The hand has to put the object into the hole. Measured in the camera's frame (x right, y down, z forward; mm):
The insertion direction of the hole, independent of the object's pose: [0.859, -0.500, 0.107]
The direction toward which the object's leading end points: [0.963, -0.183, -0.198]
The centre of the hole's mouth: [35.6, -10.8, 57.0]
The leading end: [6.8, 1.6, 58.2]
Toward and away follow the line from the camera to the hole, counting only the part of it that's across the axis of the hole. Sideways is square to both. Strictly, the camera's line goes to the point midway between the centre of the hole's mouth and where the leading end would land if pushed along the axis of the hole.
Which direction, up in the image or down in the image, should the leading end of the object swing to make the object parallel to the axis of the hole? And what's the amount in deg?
up, 21 degrees
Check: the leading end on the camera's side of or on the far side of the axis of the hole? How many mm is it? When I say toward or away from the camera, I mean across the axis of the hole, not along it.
far side, 4.0 mm
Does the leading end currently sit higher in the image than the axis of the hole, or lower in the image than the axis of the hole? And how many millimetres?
higher, 4.3 mm
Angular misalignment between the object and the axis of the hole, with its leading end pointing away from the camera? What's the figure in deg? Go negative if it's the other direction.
-16
